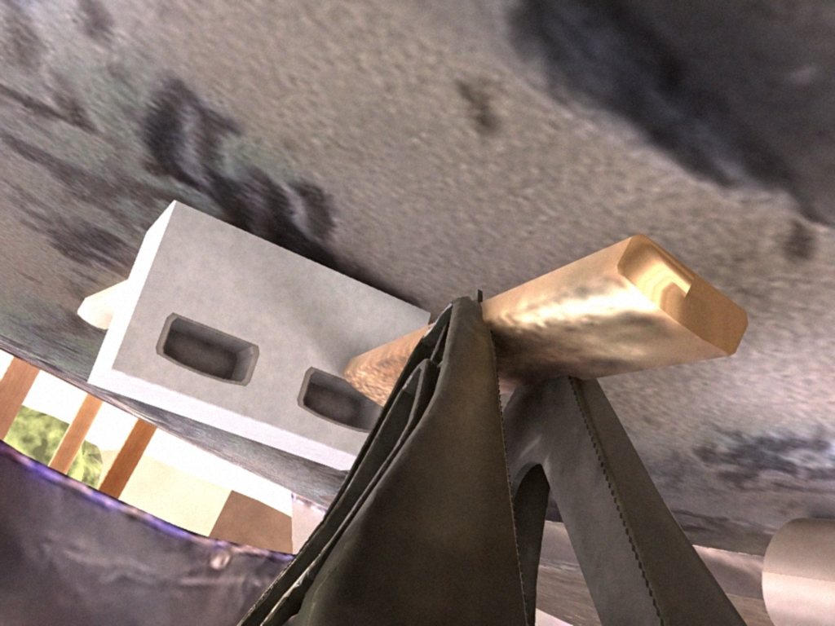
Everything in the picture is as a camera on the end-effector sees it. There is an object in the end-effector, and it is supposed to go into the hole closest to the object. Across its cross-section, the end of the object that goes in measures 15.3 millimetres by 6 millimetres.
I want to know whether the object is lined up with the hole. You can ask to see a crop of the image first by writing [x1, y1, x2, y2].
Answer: [260, 240, 520, 500]
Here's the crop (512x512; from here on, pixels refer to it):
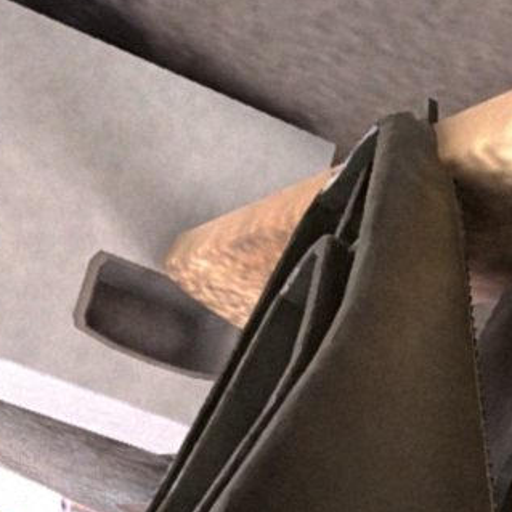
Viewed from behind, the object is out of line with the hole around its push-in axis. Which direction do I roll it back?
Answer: Counterclockwise
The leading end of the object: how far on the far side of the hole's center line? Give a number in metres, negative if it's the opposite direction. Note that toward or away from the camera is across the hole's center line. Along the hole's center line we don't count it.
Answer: 0.0074
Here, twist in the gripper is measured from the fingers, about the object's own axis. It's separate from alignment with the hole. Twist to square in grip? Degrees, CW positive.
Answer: -8°
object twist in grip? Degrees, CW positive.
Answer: +8°
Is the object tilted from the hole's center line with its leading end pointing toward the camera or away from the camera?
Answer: away
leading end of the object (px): [223, 287]
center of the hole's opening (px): [163, 321]
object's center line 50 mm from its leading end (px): [390, 239]
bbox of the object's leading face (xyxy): [161, 234, 286, 336]
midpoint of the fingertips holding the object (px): [471, 208]
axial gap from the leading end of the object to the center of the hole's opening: 0.0016 m
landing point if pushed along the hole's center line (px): [217, 288]
